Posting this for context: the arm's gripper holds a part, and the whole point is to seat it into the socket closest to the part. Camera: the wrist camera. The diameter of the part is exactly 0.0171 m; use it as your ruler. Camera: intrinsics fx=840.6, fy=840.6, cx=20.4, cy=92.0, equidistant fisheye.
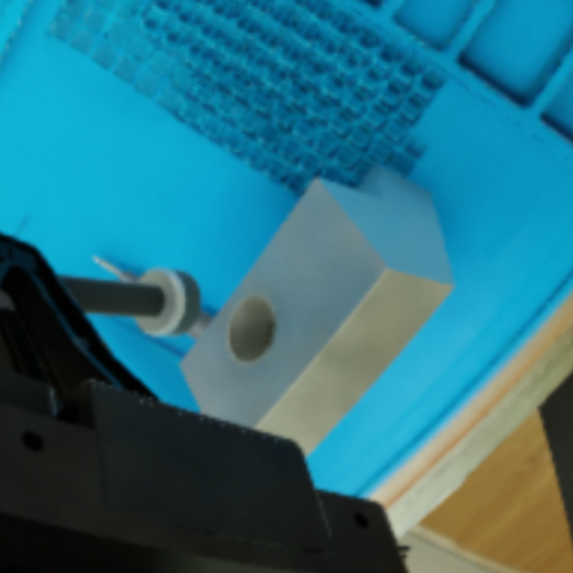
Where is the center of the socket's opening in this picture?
(250, 329)
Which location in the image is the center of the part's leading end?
(178, 303)
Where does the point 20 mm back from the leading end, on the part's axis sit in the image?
(120, 298)
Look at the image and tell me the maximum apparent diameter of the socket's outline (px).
66
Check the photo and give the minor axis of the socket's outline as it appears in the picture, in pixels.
43
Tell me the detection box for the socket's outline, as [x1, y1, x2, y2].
[228, 296, 273, 362]
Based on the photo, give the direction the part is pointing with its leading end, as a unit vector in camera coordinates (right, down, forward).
[0.81, 0.22, 0.55]
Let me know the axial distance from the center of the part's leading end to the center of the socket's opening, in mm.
29
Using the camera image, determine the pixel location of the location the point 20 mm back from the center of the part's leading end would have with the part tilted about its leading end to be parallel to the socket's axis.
(113, 289)
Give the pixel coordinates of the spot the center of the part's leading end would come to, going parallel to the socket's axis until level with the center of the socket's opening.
(261, 319)
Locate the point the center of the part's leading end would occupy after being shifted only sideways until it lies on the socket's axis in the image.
(167, 313)
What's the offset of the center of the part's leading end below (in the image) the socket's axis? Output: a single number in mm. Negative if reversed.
-3
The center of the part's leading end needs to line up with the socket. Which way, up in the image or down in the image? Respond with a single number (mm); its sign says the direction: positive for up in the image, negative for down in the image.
-3
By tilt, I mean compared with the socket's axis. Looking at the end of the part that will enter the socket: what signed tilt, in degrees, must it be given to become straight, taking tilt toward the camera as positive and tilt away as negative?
10°
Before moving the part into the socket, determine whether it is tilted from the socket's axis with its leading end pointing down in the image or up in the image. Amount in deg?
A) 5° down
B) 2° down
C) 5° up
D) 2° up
C
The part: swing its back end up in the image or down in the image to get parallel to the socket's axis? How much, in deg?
5° up
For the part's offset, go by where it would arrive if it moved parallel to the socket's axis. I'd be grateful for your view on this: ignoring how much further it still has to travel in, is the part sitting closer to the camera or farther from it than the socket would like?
closer
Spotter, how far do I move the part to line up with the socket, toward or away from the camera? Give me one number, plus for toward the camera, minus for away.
-4 mm
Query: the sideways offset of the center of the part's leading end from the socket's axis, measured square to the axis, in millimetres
5
